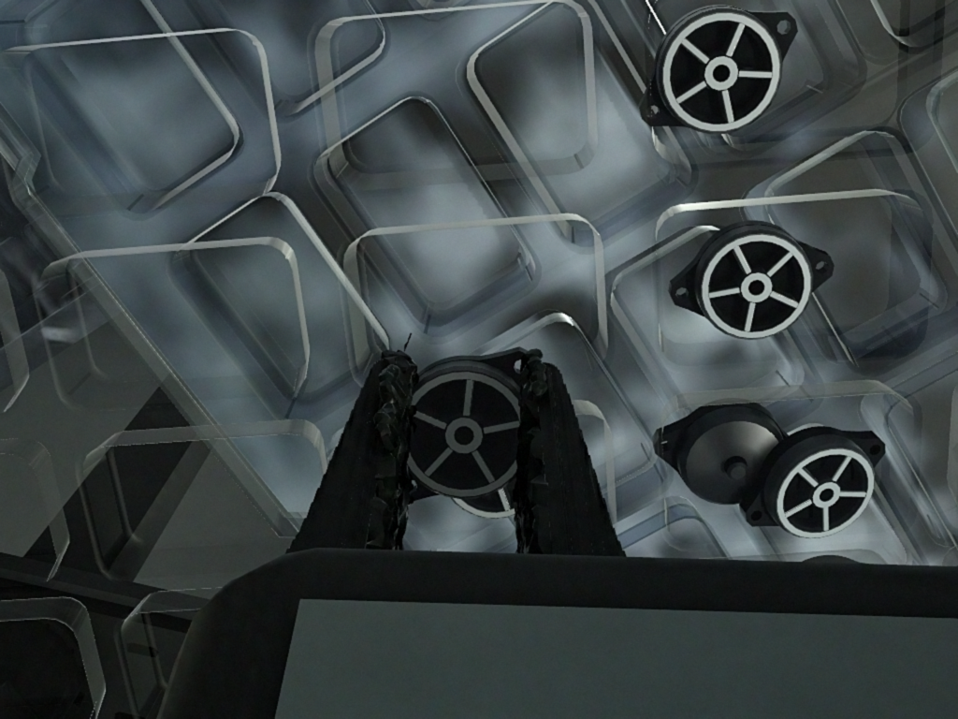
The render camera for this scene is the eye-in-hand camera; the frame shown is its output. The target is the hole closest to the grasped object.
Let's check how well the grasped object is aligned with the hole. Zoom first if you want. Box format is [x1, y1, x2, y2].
[260, 120, 690, 550]
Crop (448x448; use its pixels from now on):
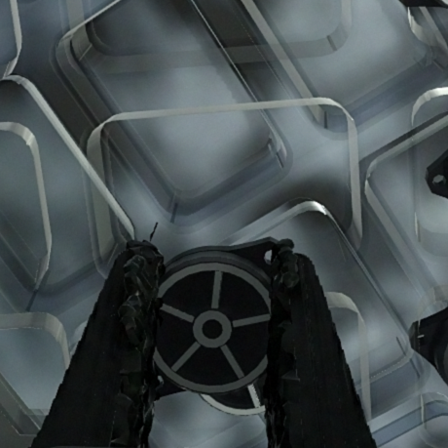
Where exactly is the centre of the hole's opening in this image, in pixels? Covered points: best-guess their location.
(225, 196)
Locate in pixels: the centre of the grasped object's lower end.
(213, 315)
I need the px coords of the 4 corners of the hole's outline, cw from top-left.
(79, 122), (357, 100), (366, 266), (101, 285)
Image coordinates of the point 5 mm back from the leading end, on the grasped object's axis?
(212, 325)
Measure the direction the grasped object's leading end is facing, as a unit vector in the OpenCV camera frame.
[0.02, -0.22, 0.98]
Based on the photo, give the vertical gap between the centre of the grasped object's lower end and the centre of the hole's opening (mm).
28.2 mm
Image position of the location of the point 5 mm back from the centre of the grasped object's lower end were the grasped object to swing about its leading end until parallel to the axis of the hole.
(212, 330)
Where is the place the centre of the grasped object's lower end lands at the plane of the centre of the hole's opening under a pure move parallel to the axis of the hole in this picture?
(220, 242)
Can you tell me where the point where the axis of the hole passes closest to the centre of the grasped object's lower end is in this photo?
(218, 262)
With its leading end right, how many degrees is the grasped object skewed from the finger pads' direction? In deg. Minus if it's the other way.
0.9
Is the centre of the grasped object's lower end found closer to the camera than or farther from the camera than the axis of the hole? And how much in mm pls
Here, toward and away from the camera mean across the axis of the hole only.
farther, 7.6 mm
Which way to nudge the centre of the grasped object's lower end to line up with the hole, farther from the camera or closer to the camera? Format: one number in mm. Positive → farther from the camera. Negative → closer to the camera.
-7.6
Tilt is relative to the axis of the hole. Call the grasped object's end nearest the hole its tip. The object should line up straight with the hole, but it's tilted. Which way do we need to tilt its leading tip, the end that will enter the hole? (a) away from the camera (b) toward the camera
b
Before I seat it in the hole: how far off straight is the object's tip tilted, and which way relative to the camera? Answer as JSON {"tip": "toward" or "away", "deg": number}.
{"tip": "away", "deg": 7.9}
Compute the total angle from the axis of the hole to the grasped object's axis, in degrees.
7.9°
